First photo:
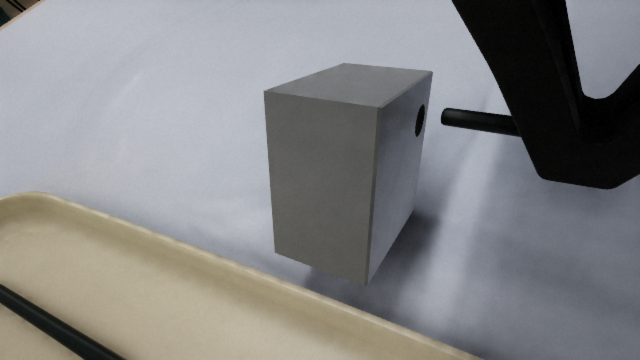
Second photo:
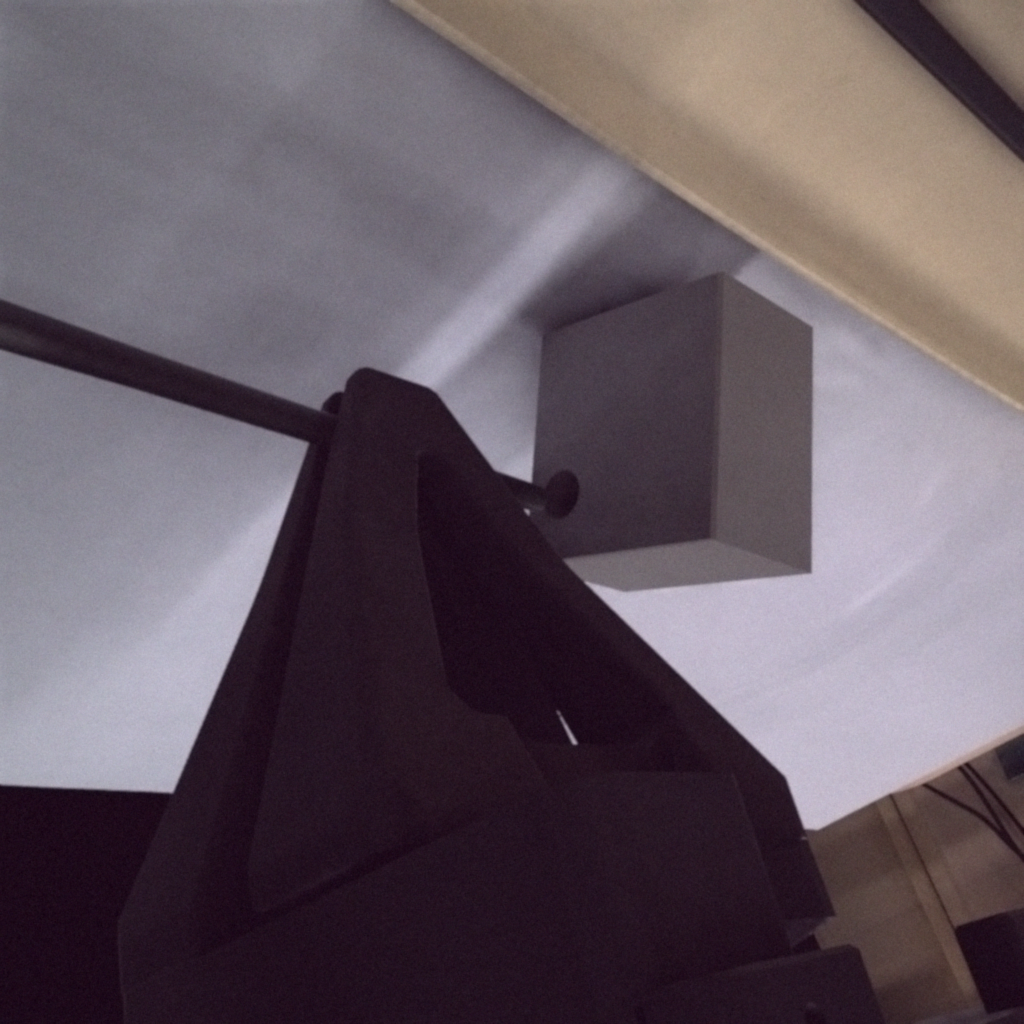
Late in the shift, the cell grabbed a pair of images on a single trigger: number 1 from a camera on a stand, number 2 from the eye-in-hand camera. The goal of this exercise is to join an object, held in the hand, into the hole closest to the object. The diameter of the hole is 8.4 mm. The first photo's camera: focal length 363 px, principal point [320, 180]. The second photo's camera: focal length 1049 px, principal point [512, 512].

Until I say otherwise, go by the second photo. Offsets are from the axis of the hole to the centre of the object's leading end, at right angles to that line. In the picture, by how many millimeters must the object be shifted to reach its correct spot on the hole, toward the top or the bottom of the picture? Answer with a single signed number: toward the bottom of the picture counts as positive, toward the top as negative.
-1.9 mm
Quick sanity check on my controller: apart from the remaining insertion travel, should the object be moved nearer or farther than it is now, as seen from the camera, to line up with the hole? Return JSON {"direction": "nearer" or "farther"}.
{"direction": "farther"}
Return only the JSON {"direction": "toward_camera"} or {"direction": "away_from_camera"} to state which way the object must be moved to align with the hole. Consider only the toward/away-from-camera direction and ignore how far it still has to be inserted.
{"direction": "away_from_camera"}
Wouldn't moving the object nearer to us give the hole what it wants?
No
